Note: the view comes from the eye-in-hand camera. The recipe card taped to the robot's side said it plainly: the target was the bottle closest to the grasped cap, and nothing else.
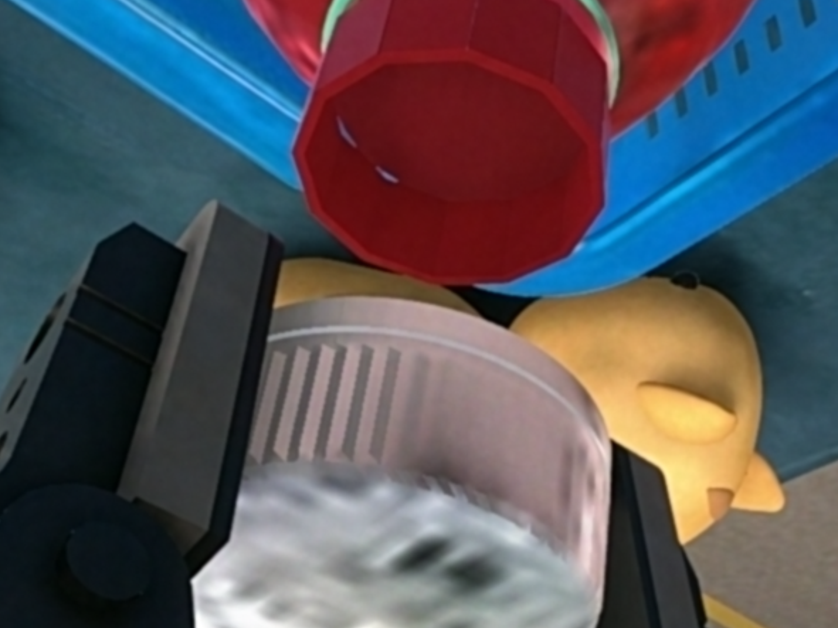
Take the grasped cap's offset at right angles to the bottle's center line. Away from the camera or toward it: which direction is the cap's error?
Away from the camera.
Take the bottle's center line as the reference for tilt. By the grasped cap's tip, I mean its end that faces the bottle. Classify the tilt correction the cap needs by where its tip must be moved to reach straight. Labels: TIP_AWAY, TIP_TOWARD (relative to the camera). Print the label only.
TIP_TOWARD
